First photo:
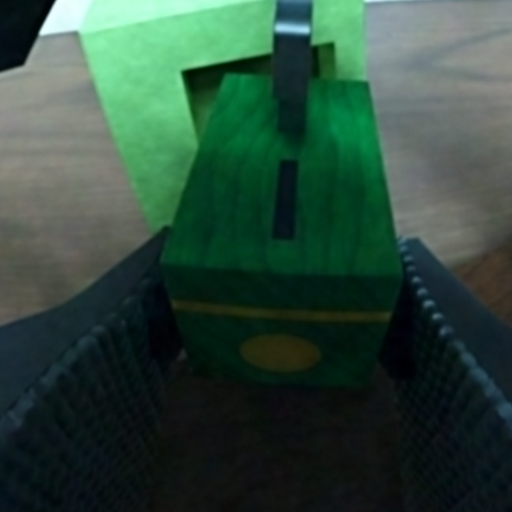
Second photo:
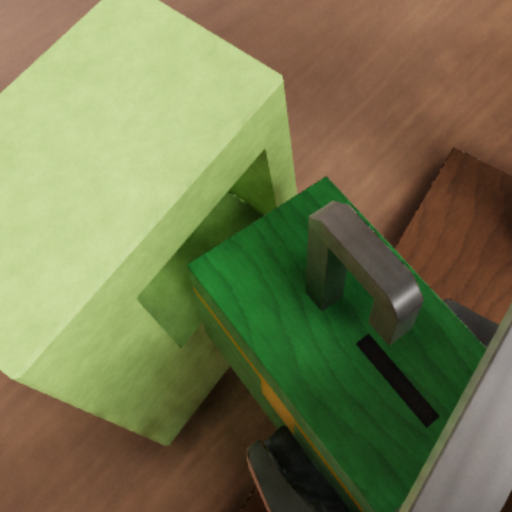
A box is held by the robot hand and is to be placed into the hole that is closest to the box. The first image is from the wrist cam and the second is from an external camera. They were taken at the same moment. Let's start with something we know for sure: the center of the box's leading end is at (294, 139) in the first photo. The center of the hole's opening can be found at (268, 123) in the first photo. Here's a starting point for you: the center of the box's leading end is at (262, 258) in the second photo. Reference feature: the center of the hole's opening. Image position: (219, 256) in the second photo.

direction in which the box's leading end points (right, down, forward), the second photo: [-0.63, -0.69, 0.36]
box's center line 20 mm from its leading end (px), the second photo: (322, 330)

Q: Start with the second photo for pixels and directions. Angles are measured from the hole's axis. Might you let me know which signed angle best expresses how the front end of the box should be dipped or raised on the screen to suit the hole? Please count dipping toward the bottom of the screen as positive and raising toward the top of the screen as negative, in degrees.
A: +15°
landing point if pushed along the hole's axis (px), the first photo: (287, 122)
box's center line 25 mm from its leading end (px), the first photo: (288, 212)

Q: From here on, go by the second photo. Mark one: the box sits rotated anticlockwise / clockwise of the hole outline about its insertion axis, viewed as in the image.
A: clockwise

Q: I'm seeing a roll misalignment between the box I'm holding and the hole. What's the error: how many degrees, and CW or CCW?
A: 7° CW
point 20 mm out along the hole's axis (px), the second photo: (297, 310)

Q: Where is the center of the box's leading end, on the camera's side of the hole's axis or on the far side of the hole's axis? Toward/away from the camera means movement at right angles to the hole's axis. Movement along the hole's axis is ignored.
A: far side

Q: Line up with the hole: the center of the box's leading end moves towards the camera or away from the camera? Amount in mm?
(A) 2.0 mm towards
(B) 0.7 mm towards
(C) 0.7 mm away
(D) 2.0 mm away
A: A
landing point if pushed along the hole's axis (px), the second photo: (235, 239)
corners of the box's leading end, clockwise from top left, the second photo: (185, 264), (326, 174), (320, 254), (205, 333)

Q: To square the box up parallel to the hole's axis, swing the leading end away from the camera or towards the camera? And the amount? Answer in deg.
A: 7° towards

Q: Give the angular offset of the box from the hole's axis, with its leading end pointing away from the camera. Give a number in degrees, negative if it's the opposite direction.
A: 7
